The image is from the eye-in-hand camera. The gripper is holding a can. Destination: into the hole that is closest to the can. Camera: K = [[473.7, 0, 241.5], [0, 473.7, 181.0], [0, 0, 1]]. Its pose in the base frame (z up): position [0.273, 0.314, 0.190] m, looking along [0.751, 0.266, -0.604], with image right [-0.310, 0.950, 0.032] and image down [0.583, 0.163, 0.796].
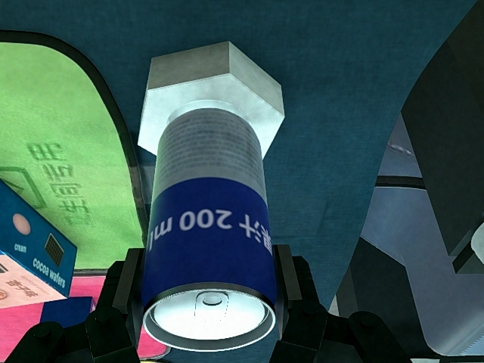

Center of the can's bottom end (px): (209, 141)
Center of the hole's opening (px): (209, 131)
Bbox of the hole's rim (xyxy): [165, 99, 252, 159]
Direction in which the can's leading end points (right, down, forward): [-0.04, -0.73, 0.68]
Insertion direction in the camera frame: [-0.03, -0.80, 0.60]
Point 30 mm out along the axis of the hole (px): (208, 169)

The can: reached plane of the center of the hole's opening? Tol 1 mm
No
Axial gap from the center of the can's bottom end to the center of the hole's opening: 34.5 mm
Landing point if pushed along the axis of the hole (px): (210, 97)
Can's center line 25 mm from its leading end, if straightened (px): (209, 178)

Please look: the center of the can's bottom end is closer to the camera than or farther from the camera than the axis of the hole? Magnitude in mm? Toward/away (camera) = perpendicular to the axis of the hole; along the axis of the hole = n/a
29.1 mm closer

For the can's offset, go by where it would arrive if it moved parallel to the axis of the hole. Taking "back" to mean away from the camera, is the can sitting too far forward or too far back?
too far forward

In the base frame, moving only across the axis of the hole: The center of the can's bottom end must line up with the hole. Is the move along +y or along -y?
+y

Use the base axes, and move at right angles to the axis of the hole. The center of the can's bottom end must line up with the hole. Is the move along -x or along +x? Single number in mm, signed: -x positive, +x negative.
-28.3

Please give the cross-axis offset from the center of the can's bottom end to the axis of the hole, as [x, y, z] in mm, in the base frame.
[28.3, 6.8, 0.0]

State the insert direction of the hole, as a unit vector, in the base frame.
[0.00, 0.00, -1.00]

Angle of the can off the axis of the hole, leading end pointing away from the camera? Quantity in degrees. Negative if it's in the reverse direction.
+6
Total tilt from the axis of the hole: 6°
